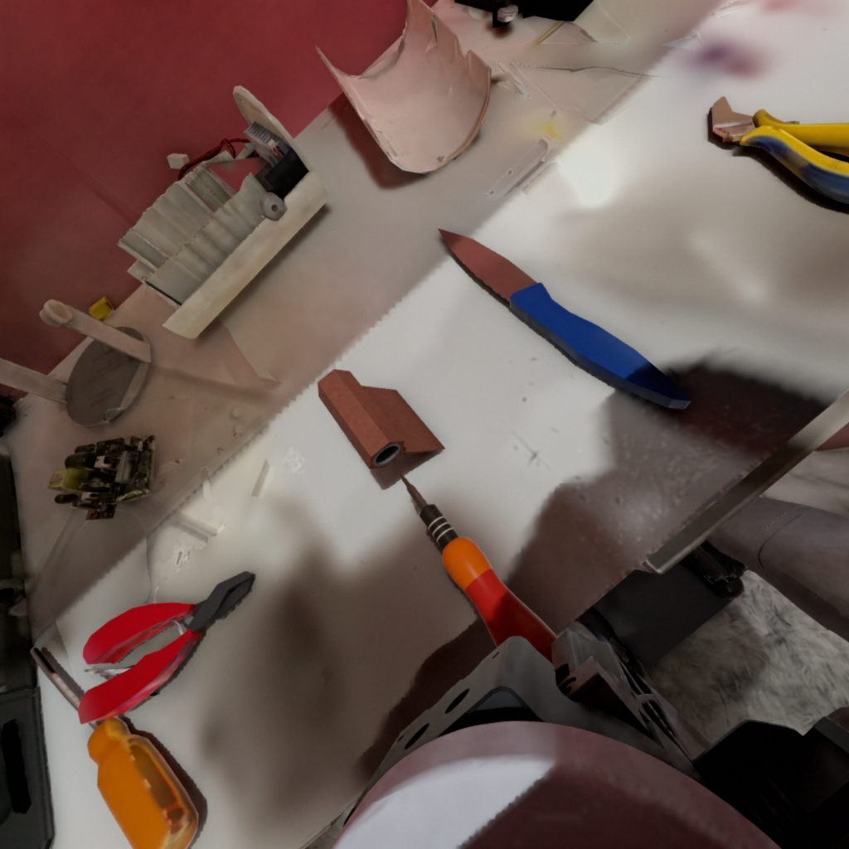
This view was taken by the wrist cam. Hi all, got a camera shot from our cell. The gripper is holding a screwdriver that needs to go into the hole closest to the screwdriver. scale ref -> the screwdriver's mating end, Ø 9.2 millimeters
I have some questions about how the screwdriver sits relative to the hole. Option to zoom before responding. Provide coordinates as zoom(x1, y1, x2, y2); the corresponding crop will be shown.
zoom(350, 410, 460, 520)
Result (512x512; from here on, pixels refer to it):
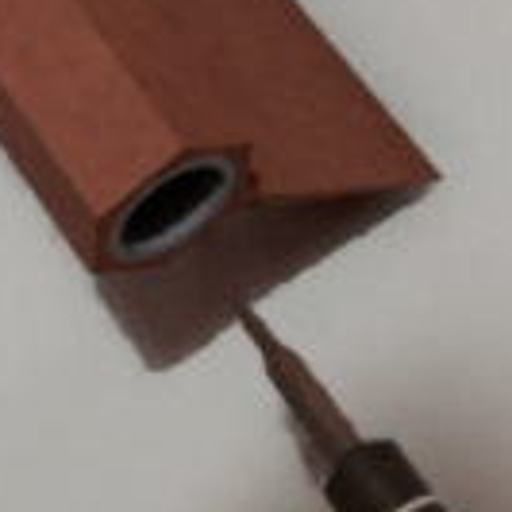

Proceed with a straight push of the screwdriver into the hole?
No. Tilt the screwdriver's back end 5° away from the viewer, pivoting on its leading end. Then guide it straight in.
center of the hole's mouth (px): (173, 209)
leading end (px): (237, 301)
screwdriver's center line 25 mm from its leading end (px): (371, 485)
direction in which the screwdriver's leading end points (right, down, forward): [-0.56, -0.65, 0.51]

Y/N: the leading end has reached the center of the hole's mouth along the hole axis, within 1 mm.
no
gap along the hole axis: 12.9 mm
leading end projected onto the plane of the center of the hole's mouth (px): (171, 212)
